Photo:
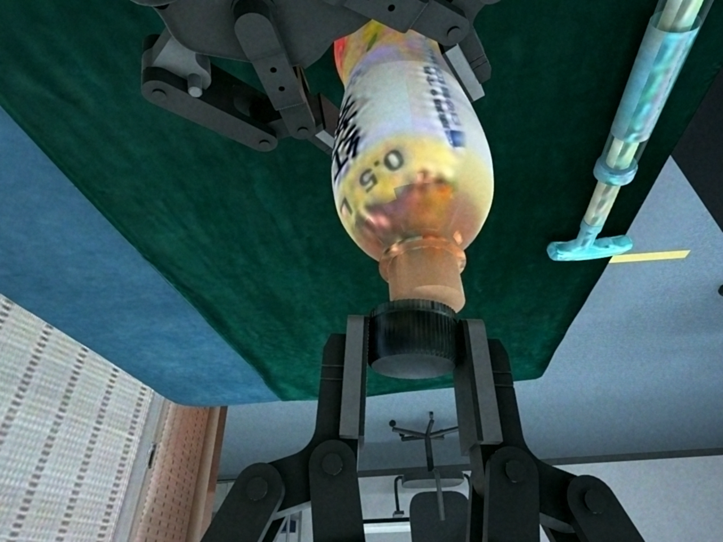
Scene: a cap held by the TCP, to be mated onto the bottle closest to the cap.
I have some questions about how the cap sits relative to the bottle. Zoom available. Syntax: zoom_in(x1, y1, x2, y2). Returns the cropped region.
zoom_in(330, 270, 490, 430)
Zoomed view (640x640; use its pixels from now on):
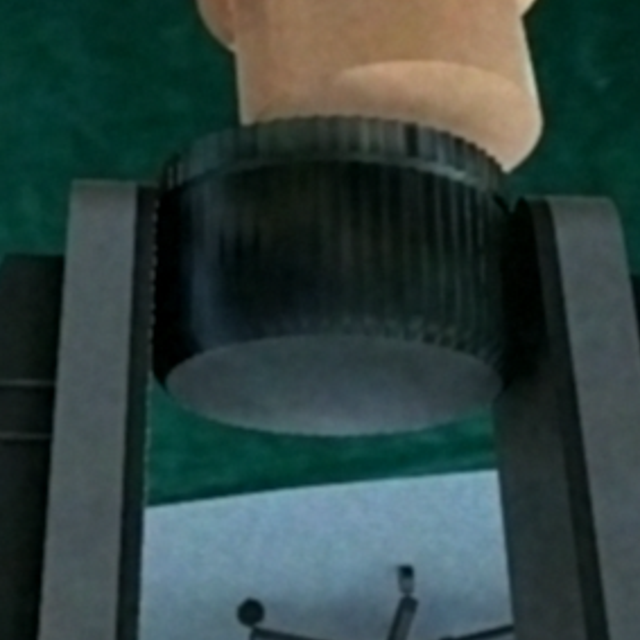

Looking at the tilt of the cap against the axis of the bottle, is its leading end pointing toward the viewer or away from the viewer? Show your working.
If it were straight, the cap would be seen about 62° from end-on
It's seen about 67° from end-on
Its rear end leans 67 - 62 = 5° away from the viewer, so its leading end points toward the viewer
So: toward

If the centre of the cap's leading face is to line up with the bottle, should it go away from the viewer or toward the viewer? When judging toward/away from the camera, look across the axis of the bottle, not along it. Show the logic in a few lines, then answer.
Leading end at [327, 192], bottle at [391, 141]
Gap along the axis ≈ 2.6 mm
Pushed straight on, it lands at [324, 165]
Its miss has a component of 16.9 px away from the viewer
Scale that way ≈ 5.81 px/mm
Offset = 16.9 / 5.81 = 2.9 mm
So: toward

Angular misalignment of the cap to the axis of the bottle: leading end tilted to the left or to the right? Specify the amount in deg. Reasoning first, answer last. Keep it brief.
Leading end at [327, 192]
10 mm back along its center line: [330, 305]
If it were straight, that would be at [339, 300]
The difference has a component of 9.7 px to the left
At about 12.38 px/mm, that's 9.7 / 12.38 = 0.8 mm
Its rear end leans asin(0.8 / 10) = 5° that way, so its leading end points to the right
So: right, 5°
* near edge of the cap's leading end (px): [313, 114]
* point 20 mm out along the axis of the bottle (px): [422, 366]
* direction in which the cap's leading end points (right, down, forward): [0.04, -0.87, 0.50]
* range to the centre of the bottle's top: 14.3 cm
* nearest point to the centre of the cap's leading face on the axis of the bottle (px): [395, 168]
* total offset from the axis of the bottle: 6.5 mm
